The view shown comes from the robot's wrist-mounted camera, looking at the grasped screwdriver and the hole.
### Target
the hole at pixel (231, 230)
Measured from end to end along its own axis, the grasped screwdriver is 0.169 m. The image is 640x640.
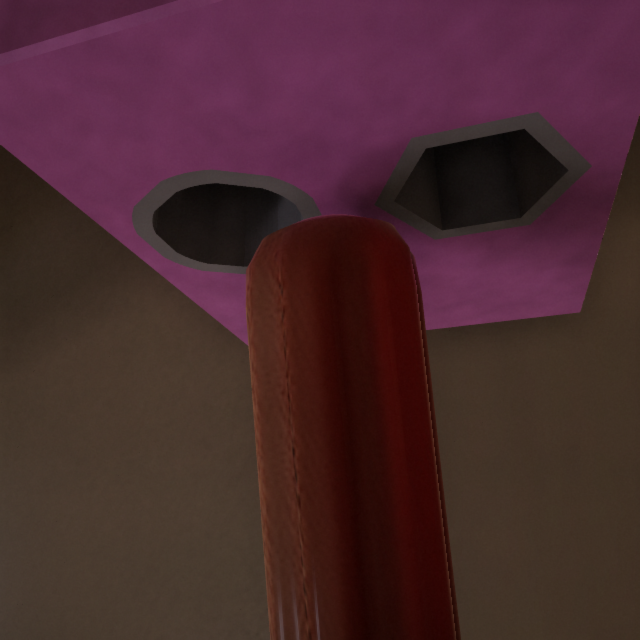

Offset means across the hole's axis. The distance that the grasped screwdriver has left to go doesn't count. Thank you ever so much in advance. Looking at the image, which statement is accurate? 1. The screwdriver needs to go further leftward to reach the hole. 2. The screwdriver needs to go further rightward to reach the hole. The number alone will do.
1
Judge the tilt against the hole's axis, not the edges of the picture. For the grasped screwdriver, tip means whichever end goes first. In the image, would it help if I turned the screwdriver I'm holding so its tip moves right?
Yes
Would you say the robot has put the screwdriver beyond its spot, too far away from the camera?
No
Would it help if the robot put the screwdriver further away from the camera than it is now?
Yes
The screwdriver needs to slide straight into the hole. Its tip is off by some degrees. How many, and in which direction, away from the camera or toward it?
15 degrees, toward the camera.
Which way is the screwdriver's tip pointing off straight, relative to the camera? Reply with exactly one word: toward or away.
toward
